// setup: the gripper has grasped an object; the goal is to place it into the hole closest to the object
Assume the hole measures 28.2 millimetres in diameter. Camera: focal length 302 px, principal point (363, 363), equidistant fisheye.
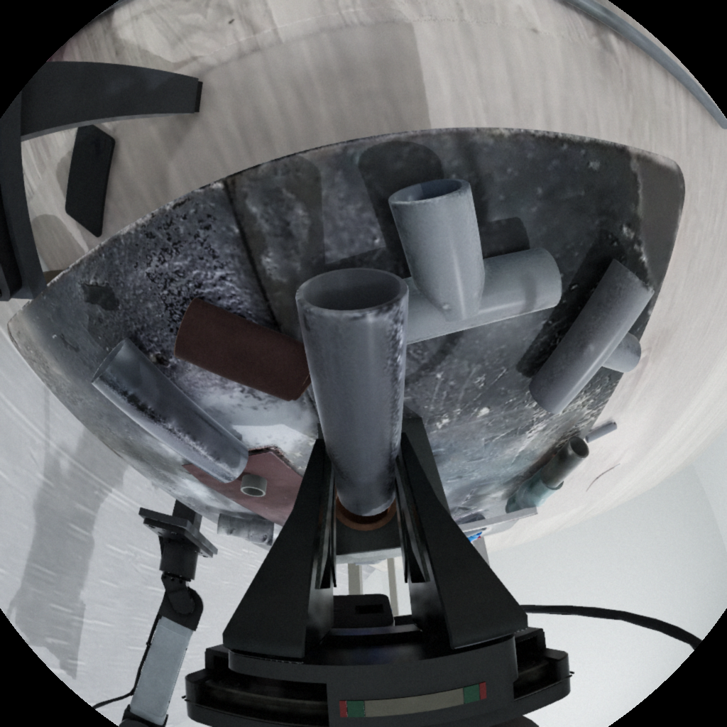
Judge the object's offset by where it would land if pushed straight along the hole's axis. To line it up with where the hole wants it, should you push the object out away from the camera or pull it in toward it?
Push out

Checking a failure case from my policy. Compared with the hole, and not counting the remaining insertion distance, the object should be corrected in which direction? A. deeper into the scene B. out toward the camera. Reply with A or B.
A

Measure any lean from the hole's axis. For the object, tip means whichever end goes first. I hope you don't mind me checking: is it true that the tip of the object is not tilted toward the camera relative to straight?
No

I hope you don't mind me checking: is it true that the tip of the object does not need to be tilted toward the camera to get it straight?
Yes

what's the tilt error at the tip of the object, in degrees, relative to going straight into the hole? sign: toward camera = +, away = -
+3°

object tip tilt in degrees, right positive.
9

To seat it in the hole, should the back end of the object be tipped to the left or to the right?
right

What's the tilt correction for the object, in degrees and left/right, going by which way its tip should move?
9° left
